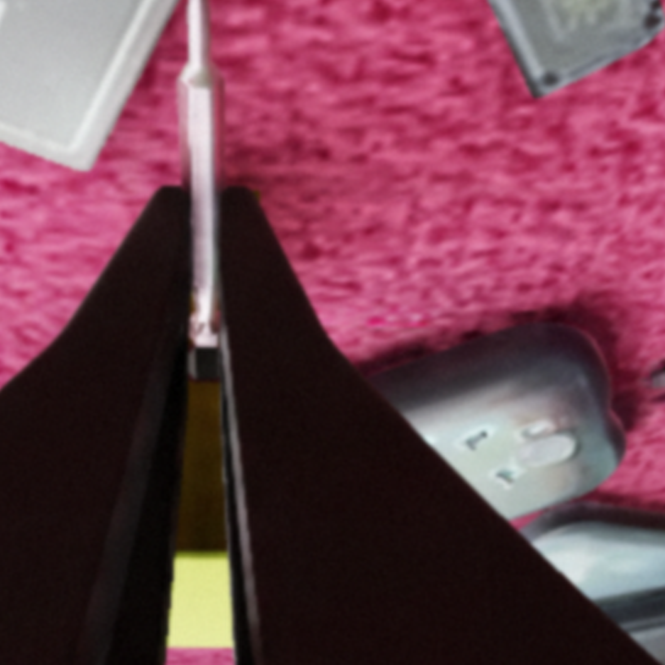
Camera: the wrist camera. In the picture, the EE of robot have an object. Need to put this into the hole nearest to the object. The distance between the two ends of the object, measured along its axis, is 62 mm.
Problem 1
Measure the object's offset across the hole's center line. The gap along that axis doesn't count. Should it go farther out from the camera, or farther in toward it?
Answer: Farther out from the camera, 2.6 mm.
